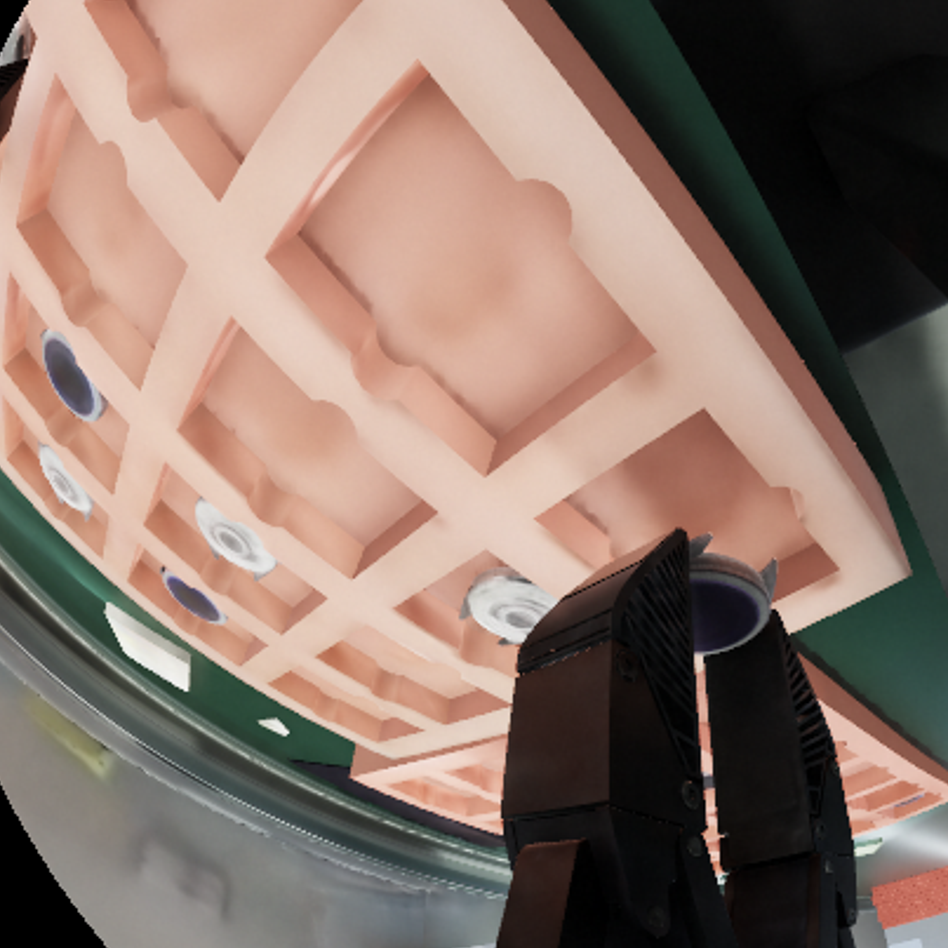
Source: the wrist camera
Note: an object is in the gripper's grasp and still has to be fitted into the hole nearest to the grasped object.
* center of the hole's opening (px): [697, 548]
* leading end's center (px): [692, 591]
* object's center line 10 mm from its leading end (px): [694, 620]
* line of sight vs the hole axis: 49.3°
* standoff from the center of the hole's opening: 14.3 mm

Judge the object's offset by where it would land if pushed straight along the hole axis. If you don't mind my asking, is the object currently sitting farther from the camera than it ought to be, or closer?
farther

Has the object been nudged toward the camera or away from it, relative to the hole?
Away from it

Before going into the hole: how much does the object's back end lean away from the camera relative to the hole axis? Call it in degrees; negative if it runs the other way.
-0.7

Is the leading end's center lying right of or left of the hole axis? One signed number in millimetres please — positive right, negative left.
-2.6
